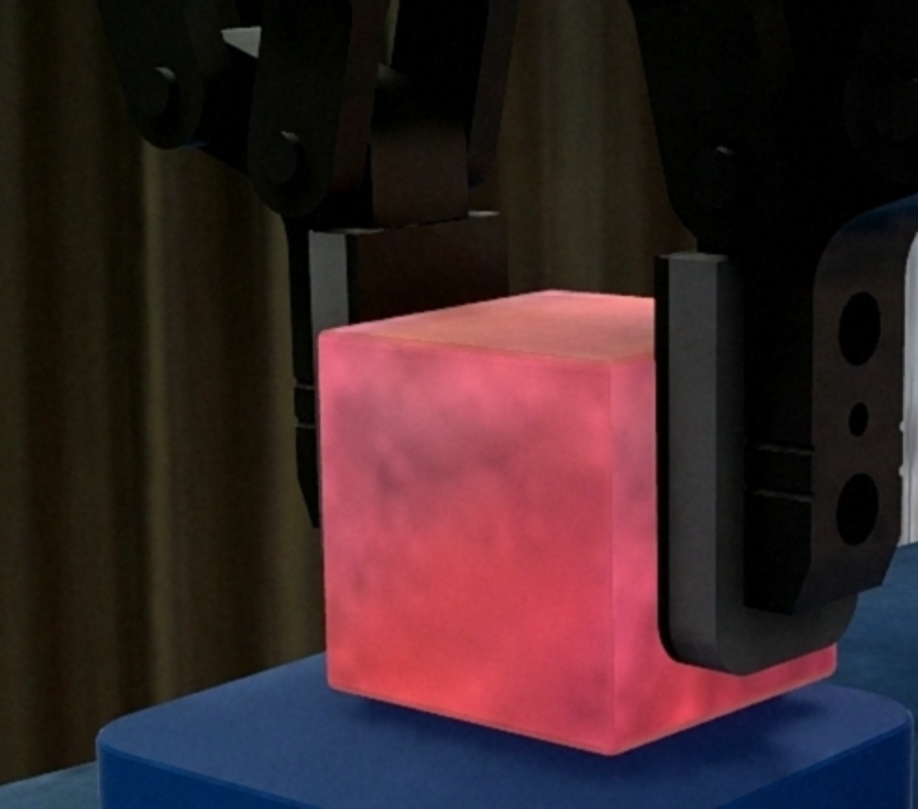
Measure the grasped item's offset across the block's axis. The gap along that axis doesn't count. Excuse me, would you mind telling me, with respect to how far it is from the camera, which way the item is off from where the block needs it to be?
Too far from the camera

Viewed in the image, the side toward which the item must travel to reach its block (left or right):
Left
